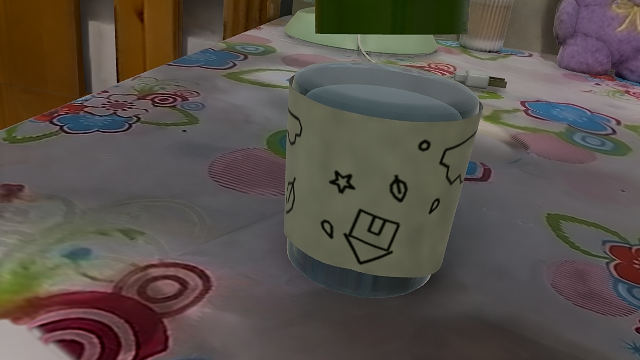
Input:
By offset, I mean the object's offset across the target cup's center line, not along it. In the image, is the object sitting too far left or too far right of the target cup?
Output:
Left
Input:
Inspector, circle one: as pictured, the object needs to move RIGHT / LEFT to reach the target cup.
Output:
Right
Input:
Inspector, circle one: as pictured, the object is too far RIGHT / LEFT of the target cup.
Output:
Left
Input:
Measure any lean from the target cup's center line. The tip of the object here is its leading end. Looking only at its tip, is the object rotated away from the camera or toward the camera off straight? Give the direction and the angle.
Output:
Toward the camera, 8°
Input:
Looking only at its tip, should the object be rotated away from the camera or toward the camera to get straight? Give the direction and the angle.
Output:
Away from the camera, 8°
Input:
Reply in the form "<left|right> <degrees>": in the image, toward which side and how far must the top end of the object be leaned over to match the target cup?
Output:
right 7
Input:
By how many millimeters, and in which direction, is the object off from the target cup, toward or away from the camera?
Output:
3.5 mm away from the camera
